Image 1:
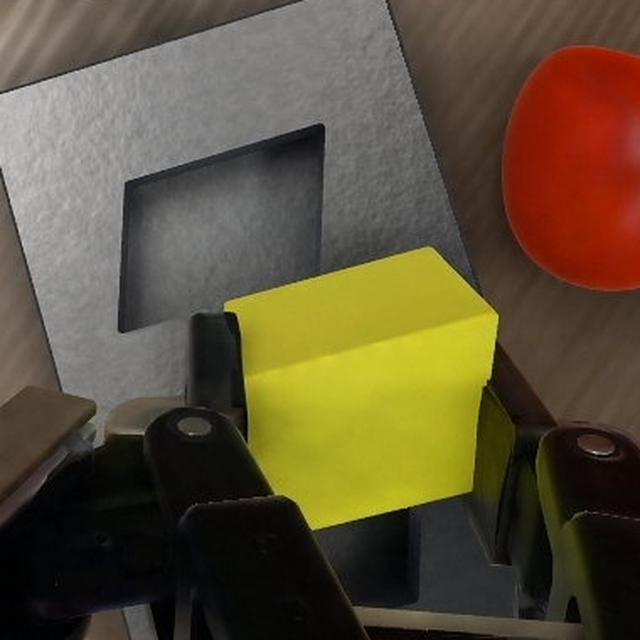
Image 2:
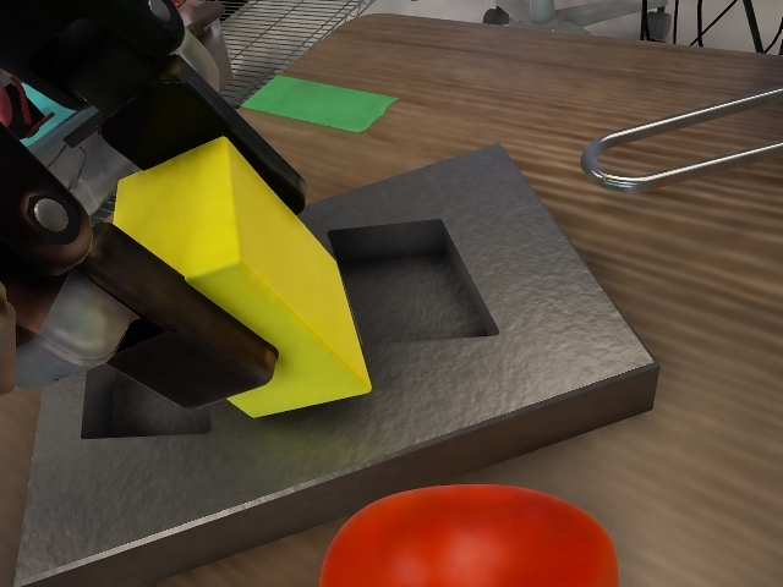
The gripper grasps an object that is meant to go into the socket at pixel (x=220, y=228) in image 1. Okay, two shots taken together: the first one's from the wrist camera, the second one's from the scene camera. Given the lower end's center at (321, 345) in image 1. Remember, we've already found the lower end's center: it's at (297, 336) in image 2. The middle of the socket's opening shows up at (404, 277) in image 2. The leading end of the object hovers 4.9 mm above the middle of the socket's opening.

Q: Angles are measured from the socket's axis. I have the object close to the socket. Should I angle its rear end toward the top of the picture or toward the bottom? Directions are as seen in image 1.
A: Top

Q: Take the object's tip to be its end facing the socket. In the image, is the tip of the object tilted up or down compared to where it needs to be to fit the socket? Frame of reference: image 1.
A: up

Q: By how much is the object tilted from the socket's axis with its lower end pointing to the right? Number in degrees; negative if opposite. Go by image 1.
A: -2

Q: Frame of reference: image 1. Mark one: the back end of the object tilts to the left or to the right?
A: right

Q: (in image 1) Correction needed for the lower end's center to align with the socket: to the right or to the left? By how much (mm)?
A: 18.6 mm left

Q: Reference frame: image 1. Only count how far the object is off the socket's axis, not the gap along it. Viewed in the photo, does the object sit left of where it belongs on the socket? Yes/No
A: No

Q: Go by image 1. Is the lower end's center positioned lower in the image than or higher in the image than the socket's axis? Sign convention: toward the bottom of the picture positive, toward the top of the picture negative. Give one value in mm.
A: 22.4

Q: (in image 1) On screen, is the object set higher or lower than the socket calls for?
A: lower
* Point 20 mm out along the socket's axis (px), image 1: (219, 220)
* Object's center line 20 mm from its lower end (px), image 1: (336, 385)
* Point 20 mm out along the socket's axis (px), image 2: (387, 213)
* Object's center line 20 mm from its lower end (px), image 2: (239, 281)
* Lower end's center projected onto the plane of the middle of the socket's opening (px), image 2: (304, 349)
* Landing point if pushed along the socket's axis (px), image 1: (318, 344)
